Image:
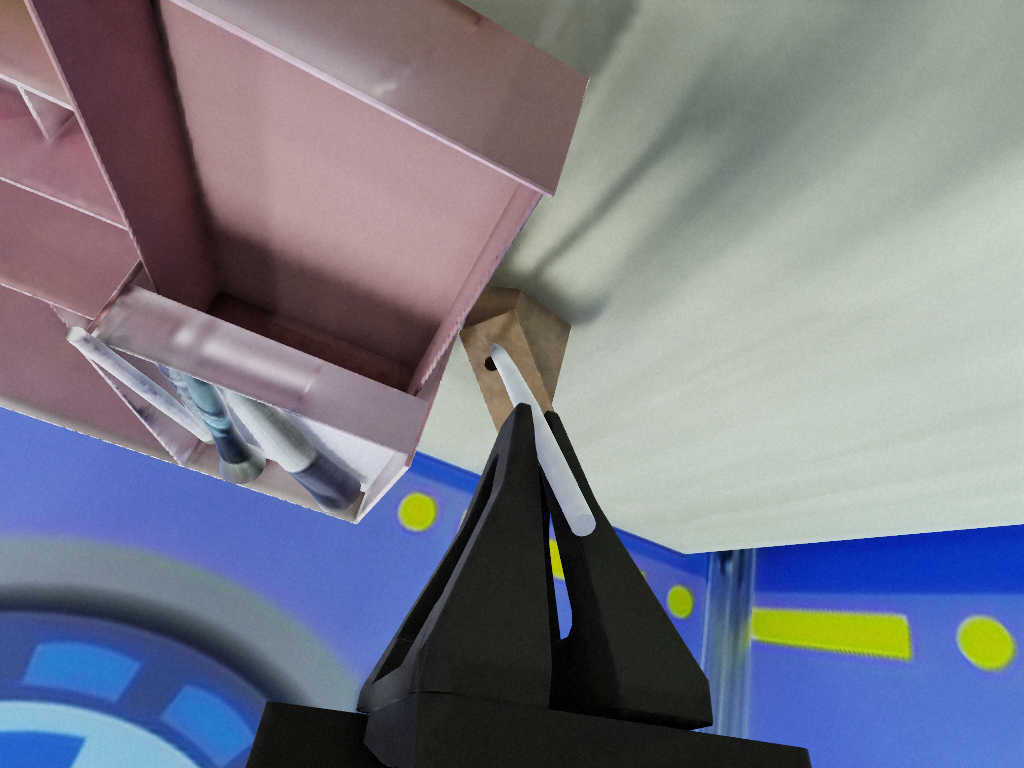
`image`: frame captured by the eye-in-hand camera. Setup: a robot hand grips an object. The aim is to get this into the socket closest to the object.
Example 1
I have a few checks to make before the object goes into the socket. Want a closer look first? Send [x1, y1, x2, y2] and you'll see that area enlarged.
[440, 290, 540, 390]
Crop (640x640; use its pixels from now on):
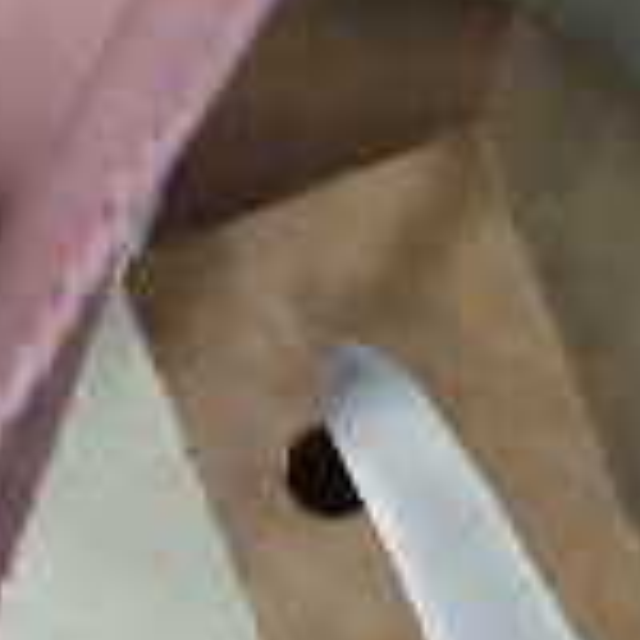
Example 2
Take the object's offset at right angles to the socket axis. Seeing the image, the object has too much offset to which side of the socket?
The right
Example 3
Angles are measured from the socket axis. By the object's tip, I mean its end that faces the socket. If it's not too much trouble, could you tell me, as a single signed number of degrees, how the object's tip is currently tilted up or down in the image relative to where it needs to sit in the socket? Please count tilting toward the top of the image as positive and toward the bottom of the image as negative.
+17°
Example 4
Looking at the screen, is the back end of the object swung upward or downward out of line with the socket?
downward
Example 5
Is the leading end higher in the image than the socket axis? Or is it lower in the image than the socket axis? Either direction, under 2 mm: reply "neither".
Higher
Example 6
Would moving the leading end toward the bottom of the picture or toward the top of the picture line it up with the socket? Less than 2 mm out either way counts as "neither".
Down
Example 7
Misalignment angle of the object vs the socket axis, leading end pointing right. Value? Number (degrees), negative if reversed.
-7
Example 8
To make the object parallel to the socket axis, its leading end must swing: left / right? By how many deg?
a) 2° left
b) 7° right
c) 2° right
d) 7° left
b
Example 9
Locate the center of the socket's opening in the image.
[330, 469]
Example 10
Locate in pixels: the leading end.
[346, 362]
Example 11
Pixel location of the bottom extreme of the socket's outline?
[330, 518]
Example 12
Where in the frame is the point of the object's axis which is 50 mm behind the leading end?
[457, 577]
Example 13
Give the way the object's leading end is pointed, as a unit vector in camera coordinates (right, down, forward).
[-0.15, -0.30, 0.94]
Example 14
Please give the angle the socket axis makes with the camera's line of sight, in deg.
2°
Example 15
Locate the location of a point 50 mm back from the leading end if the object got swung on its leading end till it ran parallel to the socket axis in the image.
[352, 301]
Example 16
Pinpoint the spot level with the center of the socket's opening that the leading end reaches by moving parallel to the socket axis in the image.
[346, 365]
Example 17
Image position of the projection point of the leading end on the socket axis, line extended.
[330, 467]
